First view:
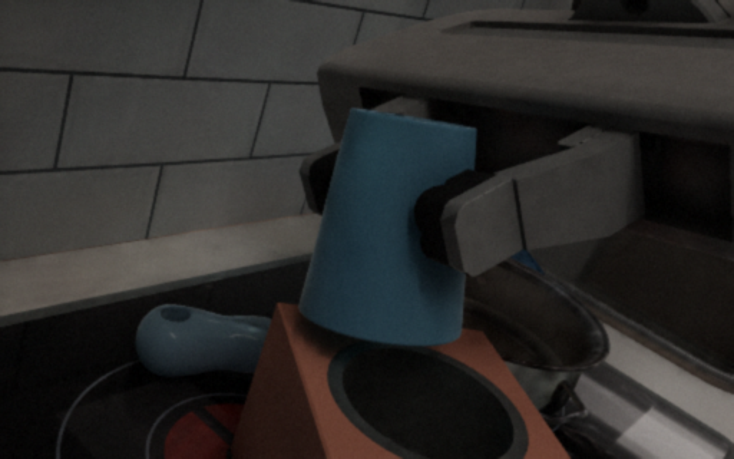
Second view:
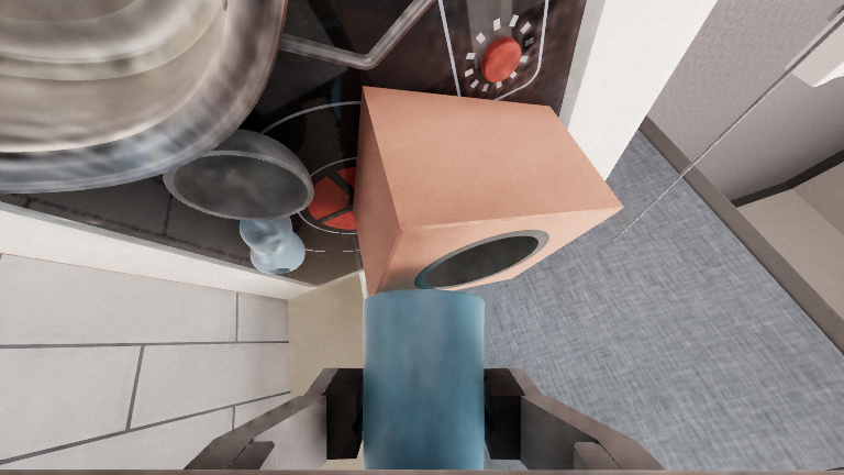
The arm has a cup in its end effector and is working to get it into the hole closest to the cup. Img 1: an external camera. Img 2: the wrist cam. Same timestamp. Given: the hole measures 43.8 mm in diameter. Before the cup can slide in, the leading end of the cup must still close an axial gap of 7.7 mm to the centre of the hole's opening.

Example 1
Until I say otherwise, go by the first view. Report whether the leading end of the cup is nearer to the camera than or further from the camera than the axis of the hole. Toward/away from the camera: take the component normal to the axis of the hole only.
Further

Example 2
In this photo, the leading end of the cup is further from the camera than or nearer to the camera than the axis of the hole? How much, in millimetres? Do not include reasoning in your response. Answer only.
Further, 15.5 mm

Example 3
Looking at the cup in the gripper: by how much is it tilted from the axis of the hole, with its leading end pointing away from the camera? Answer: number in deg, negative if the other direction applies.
-10.5

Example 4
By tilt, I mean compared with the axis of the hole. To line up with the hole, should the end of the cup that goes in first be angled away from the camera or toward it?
away

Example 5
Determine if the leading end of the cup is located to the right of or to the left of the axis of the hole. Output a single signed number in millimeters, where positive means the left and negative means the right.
+18.9

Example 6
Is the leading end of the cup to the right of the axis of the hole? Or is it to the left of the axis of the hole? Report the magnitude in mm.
Left, 18.9 mm

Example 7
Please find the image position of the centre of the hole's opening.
(428, 401)

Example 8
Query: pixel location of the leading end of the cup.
(379, 318)

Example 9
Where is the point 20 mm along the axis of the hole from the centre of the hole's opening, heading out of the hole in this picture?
(457, 332)

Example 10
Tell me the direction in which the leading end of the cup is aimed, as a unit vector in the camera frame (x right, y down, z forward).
[-0.16, 0.97, 0.17]

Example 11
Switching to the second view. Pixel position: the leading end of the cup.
(423, 303)

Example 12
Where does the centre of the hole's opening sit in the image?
(480, 265)

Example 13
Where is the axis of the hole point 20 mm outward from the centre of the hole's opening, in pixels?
(501, 318)

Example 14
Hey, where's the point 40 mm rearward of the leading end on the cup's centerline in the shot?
(423, 442)

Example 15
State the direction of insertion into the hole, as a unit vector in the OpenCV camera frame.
[-0.26, -0.87, 0.42]

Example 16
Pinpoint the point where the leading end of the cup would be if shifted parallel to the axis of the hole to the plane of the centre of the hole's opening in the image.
(417, 283)

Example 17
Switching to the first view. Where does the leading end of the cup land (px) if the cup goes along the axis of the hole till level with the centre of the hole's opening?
(370, 343)
